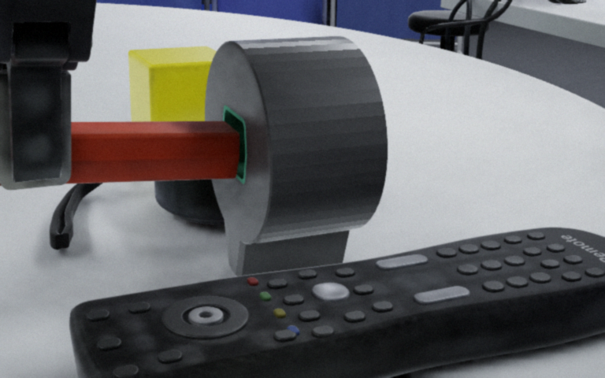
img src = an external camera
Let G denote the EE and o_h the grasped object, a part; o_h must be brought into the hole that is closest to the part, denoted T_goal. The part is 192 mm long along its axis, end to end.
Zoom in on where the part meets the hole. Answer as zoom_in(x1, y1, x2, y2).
zoom_in(30, 30, 310, 310)
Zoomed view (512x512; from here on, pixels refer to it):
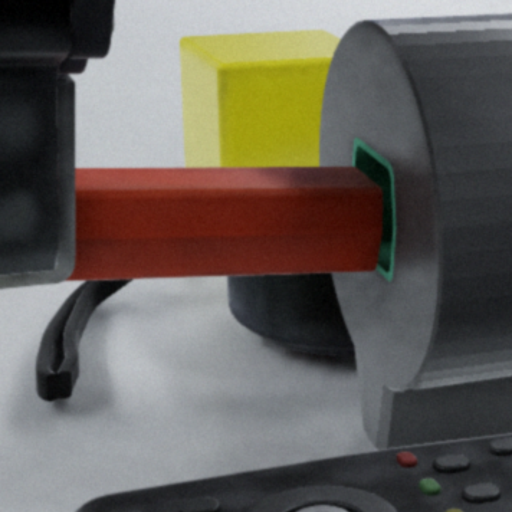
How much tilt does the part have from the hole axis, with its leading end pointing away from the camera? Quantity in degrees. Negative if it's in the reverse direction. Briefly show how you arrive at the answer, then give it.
If it were straight, the part would be seen about 72° from end-on
It's seen about 70° from end-on
Its back end leans 72 - 70 = 2° closer to the camera, so its leading end points farther from the camera
So: 2
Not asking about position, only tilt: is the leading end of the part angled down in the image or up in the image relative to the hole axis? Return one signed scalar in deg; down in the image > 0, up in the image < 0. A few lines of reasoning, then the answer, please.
Leading end at [365, 218]
30 mm back along its center line: [215, 221]
If it were straight, that would be at [214, 233]
The difference has a component of 11.8 px up in the image
At about 5.3 px/mm, that's 11.8 / 5.3 = 2.2 mm
Its back end leans asin(2.2 / 30) = 4° that way, so its leading end points down in the image
So: 4
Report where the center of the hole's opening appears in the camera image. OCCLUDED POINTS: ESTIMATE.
[372, 208]
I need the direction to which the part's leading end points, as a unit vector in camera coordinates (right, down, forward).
[0.91, -0.04, 0.42]
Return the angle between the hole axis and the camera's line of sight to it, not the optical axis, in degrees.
72
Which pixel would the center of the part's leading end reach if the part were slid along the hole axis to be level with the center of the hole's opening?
[377, 217]
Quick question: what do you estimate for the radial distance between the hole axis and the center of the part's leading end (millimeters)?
3.0
